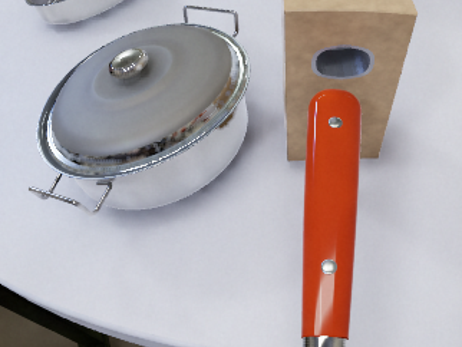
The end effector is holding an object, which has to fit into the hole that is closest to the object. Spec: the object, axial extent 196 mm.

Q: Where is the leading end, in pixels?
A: (335, 92)
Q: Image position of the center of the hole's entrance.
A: (343, 62)
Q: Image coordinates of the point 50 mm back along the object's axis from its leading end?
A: (330, 217)
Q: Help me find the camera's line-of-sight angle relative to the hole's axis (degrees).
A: 41 degrees
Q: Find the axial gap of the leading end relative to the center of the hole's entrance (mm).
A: 11.7 mm
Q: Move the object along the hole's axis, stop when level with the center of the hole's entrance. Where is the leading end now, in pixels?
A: (332, 72)
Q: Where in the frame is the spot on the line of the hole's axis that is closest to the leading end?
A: (347, 83)
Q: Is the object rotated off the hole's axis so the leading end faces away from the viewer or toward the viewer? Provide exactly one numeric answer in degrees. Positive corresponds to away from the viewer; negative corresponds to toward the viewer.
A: -5
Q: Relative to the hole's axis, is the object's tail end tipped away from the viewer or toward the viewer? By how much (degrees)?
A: away, 5 degrees
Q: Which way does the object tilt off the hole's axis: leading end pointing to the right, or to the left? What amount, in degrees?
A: right, 8 degrees
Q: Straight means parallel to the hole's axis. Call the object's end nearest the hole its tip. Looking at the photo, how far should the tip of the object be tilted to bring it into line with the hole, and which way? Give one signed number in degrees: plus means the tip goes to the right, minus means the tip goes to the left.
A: -8°
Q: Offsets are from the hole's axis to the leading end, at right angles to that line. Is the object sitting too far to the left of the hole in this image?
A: Yes
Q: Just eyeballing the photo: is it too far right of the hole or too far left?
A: It's too far left.
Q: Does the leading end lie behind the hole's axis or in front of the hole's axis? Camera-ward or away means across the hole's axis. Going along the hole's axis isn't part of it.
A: behind
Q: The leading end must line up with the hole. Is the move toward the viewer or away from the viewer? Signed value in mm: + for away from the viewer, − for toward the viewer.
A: -4.0
